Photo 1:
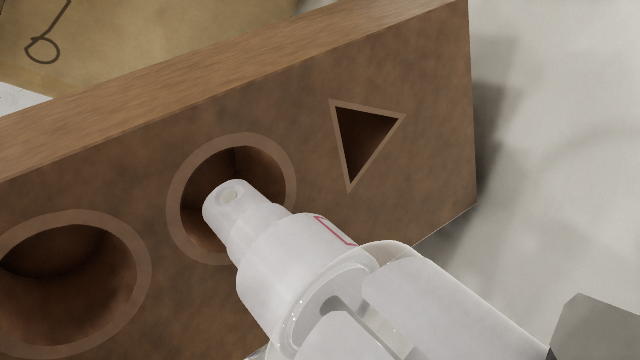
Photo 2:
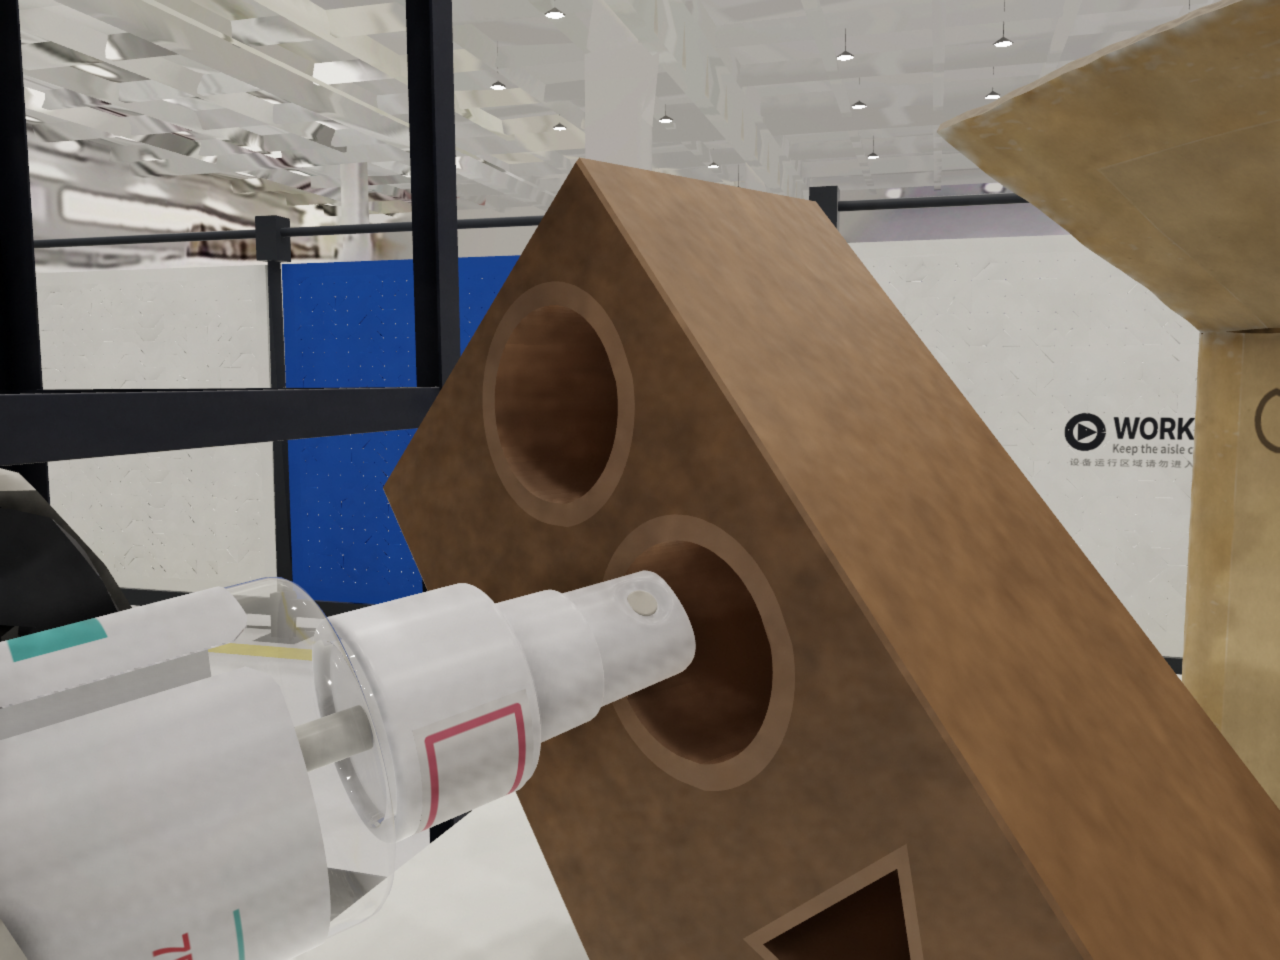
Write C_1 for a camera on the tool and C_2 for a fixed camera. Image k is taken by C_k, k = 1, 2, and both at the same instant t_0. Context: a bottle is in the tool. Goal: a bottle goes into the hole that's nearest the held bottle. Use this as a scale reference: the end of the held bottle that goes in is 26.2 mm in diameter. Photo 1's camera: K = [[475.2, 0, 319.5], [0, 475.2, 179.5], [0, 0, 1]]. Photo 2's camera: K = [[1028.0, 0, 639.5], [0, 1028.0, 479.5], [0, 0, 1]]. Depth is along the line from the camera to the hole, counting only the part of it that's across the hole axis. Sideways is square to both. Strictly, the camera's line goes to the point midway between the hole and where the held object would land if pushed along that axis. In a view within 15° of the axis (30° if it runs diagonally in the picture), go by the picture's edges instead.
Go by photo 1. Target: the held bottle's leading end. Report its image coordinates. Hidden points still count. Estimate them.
[226, 201]
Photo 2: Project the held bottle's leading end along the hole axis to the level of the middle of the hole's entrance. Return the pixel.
[686, 615]
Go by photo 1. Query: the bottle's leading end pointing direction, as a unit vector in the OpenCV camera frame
[-0.61, -0.46, 0.64]
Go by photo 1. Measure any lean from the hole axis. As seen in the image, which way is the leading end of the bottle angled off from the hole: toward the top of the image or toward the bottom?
top
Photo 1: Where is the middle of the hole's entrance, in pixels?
[236, 200]
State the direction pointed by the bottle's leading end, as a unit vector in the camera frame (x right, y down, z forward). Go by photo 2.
[0.81, -0.21, 0.55]
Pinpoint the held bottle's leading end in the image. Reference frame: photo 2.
[664, 620]
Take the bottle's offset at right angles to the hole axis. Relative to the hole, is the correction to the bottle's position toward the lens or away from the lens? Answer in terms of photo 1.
Away from the lens
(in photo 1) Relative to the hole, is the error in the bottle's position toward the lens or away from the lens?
Toward the lens
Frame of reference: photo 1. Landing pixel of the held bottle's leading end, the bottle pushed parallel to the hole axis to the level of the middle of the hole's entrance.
[220, 196]
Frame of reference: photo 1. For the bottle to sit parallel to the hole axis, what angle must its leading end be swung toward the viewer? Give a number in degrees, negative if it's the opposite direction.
-11
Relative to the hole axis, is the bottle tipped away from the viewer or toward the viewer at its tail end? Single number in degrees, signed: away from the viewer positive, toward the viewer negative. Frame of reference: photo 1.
+11
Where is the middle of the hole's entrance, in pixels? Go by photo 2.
[685, 651]
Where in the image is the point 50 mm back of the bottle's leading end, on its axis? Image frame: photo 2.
[306, 747]
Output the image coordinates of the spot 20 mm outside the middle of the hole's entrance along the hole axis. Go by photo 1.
[271, 228]
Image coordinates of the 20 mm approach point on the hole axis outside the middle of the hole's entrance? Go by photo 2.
[576, 679]
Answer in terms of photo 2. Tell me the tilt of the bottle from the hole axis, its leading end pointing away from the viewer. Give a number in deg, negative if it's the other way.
-10
